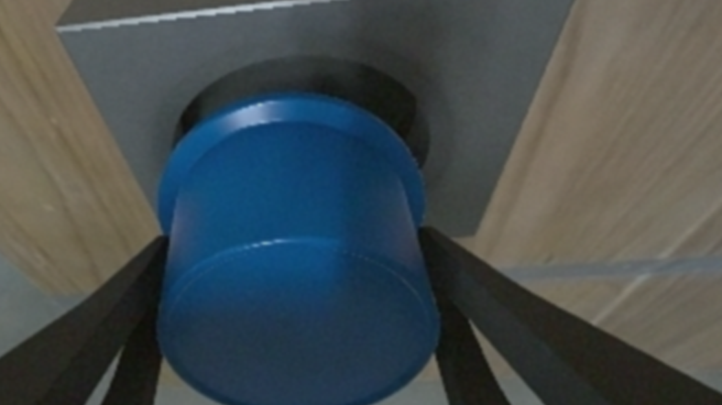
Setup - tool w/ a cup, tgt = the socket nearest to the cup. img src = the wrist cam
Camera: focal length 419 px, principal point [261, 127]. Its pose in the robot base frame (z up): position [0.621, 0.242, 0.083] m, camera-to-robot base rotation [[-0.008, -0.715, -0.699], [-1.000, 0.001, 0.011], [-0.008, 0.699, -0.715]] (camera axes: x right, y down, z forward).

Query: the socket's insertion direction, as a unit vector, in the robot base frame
[0.00, 0.00, -1.00]
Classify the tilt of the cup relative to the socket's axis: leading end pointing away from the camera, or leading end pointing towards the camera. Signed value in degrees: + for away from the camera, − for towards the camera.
16
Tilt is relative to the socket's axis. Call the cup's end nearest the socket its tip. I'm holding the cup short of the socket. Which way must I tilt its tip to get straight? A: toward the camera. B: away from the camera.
A
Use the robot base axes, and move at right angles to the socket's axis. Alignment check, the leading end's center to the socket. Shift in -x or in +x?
+x
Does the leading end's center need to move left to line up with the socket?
No
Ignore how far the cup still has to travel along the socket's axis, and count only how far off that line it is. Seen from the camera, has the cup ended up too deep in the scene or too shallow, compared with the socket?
Too deep
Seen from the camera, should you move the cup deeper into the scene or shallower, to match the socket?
Shallower
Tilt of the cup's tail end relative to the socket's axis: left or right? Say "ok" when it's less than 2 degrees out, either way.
ok
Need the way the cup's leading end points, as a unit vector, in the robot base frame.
[-0.27, -0.01, -0.96]
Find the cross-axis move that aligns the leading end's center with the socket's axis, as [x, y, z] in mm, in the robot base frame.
[7.6, -3.6, 0.0]
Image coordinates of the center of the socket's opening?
[299, 160]
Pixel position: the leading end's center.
[289, 209]
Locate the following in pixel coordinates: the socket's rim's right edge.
[428, 153]
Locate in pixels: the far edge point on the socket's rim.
[302, 229]
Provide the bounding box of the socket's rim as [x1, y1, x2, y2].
[172, 56, 429, 228]
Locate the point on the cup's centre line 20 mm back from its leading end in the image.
[291, 256]
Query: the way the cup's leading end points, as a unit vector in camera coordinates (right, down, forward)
[0.02, -0.48, 0.88]
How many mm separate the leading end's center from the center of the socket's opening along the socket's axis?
14 mm
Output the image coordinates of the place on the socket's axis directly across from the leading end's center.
[301, 194]
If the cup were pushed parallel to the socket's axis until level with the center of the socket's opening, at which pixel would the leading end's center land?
[287, 175]
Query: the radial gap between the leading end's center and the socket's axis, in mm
8
